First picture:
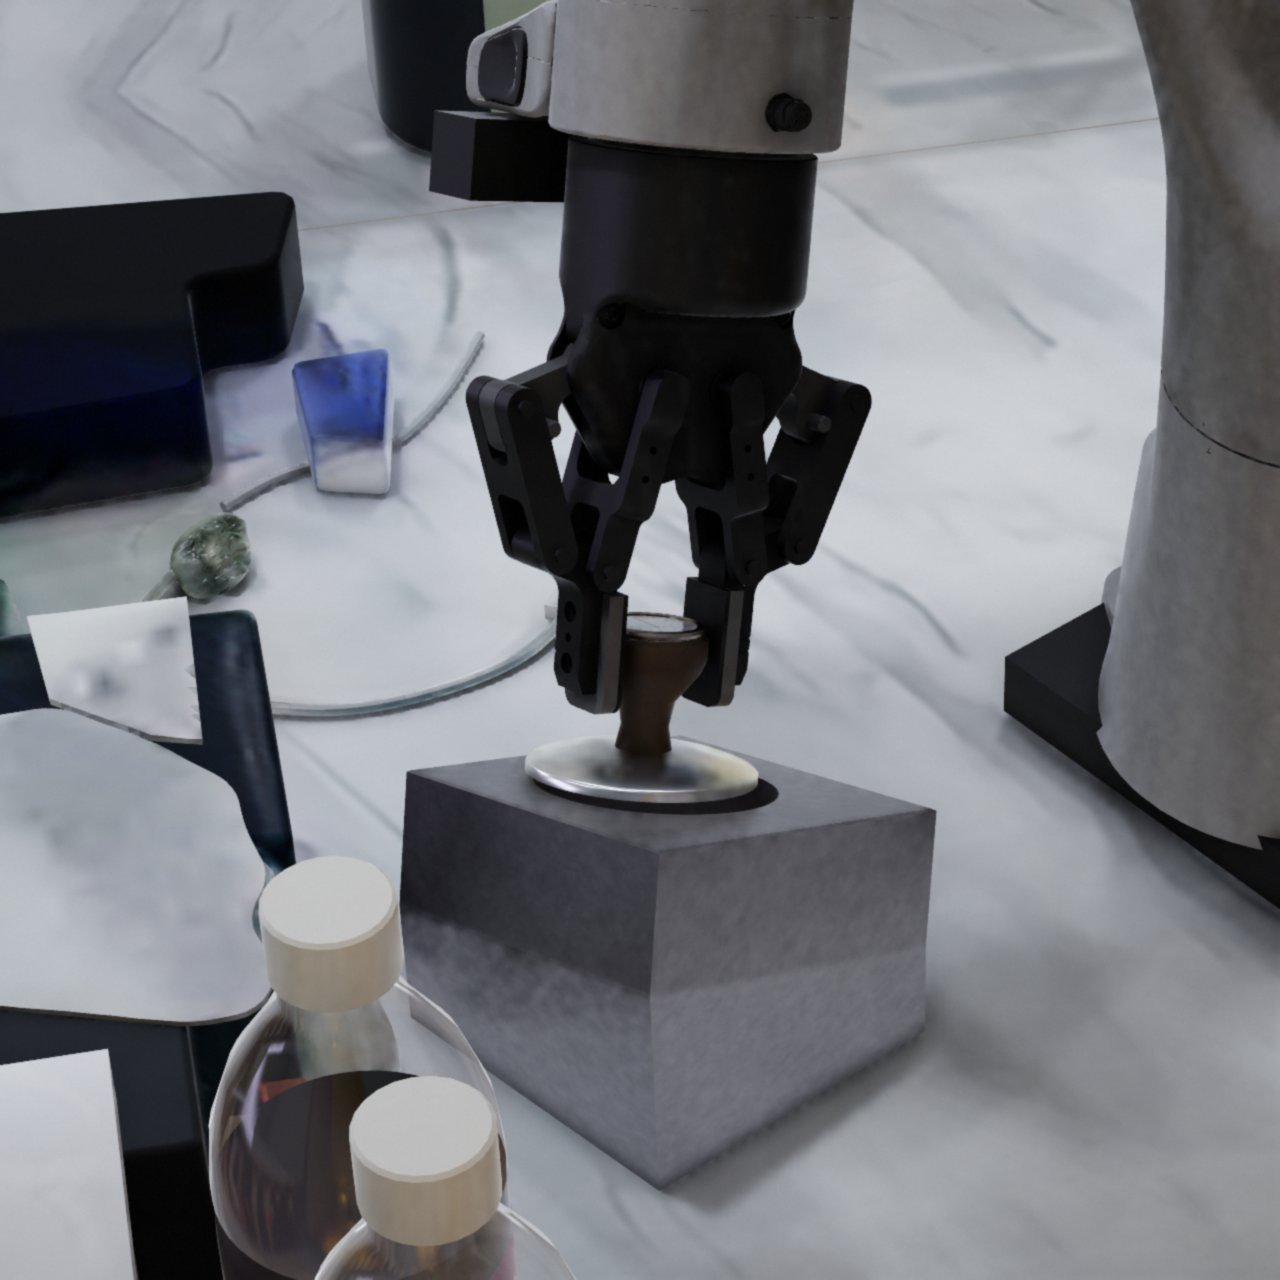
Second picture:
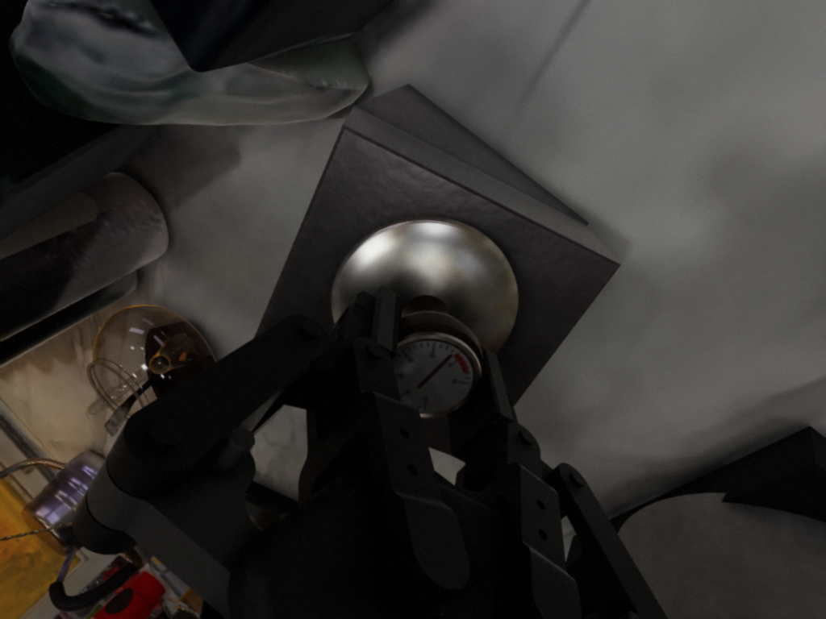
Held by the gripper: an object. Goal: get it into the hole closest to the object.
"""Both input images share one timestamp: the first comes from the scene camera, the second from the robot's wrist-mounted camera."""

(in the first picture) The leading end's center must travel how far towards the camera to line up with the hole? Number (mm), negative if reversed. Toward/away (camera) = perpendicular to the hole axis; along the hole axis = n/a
2
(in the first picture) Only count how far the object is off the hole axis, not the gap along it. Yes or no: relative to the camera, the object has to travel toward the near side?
Yes
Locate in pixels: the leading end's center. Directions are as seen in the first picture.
(641, 774)
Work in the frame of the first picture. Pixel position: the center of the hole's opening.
(655, 785)
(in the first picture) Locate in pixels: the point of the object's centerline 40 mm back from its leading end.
(649, 648)
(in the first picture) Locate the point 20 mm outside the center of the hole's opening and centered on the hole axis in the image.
(659, 722)
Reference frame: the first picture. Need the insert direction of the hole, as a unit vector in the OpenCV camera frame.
[-0.06, 0.98, 0.19]
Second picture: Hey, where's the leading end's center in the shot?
(424, 304)
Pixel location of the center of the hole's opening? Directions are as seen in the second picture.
(424, 312)
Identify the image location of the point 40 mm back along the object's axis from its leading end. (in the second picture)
(427, 364)
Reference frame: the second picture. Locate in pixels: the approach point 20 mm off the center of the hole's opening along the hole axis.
(425, 338)
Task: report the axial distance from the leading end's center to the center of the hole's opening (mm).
3 mm
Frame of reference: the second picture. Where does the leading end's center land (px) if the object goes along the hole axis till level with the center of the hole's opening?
(424, 301)
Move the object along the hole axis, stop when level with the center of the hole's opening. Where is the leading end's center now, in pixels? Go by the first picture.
(640, 783)
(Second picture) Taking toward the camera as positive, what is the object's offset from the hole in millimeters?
5 mm
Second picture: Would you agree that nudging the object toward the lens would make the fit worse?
Yes
